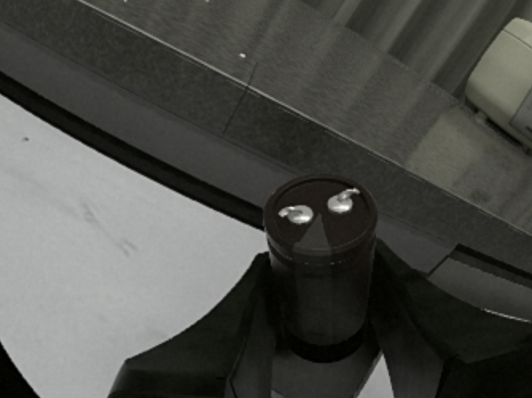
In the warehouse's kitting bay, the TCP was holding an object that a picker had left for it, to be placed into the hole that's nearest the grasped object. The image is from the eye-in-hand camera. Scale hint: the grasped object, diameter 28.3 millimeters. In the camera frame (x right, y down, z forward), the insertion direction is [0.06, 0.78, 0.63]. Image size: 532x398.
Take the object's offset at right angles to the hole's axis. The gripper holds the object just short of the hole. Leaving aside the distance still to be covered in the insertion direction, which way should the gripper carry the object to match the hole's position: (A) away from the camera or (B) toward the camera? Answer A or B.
B
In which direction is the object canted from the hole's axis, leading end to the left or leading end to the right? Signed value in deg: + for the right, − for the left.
-1
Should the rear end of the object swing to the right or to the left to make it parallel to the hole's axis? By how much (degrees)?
left, 1 degree
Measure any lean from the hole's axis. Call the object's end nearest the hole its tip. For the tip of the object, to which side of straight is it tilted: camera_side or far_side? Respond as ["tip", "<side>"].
["tip", "camera_side"]
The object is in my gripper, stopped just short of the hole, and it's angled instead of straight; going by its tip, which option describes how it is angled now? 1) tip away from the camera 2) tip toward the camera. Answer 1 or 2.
2
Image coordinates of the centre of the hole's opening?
[324, 323]
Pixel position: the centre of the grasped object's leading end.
[324, 309]
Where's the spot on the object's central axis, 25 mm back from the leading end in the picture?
[322, 267]
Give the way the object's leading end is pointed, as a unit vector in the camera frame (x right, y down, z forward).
[0.05, 0.84, 0.53]
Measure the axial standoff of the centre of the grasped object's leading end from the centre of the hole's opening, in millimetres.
2.5 mm
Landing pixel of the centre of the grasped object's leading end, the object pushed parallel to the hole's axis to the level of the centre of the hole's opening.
[324, 312]
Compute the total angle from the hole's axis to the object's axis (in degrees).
7 degrees
